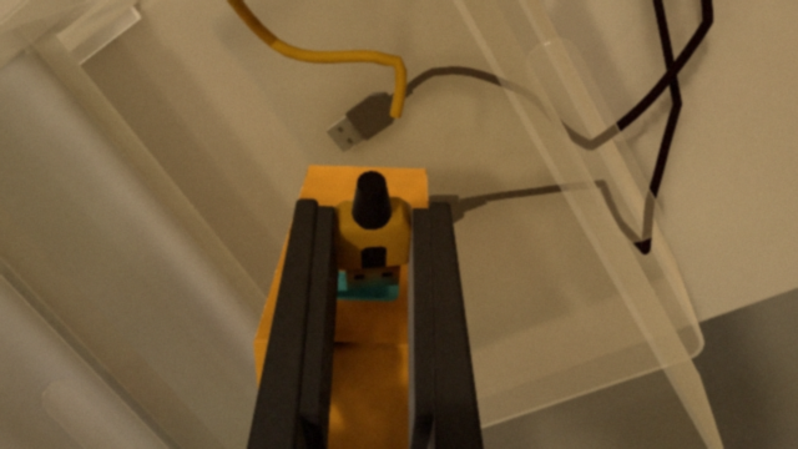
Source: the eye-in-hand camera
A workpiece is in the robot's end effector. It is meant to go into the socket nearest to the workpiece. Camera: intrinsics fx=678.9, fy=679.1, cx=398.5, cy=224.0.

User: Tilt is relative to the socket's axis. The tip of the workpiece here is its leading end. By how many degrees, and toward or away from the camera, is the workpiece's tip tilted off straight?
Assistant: 30 degrees, away from the camera.

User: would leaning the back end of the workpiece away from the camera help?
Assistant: yes

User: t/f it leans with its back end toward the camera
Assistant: true

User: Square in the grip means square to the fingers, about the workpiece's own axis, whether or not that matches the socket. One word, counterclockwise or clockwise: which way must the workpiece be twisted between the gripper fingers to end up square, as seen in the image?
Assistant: clockwise

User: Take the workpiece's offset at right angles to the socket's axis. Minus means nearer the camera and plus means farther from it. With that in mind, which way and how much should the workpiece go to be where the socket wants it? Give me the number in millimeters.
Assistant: +1.9 mm

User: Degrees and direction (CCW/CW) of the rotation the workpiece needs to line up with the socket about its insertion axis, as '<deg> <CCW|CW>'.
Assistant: 8 CW

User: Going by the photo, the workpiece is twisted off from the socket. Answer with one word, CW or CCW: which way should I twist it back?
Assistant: CW

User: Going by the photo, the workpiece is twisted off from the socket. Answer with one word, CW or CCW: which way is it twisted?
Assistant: CCW

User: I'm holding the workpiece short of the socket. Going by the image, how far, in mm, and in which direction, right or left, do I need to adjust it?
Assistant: 5.1 mm, left

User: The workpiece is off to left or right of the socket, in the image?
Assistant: Right
